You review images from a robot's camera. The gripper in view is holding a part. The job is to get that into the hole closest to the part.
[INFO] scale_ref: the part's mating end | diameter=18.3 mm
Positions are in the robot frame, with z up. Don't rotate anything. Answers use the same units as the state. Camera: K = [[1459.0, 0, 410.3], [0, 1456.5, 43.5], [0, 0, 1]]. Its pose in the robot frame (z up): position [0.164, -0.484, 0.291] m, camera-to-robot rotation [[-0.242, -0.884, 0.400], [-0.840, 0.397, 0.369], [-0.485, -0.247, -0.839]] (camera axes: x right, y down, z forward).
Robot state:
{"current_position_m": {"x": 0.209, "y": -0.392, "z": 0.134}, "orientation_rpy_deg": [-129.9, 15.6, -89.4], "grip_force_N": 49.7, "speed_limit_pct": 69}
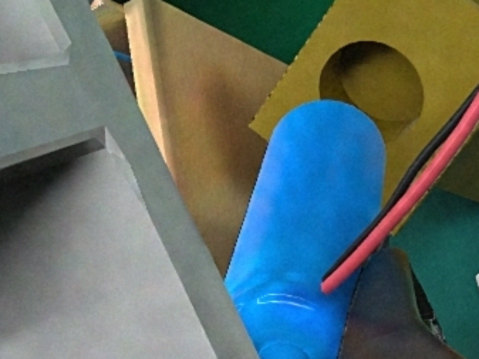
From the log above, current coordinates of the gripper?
{"x": 0.209, "y": -0.392, "z": 0.134}
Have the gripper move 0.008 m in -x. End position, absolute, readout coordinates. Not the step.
{"x": 0.201, "y": -0.392, "z": 0.134}
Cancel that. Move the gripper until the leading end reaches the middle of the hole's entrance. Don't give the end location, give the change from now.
{"x": 0.017, "y": 0.002, "z": -0.023}
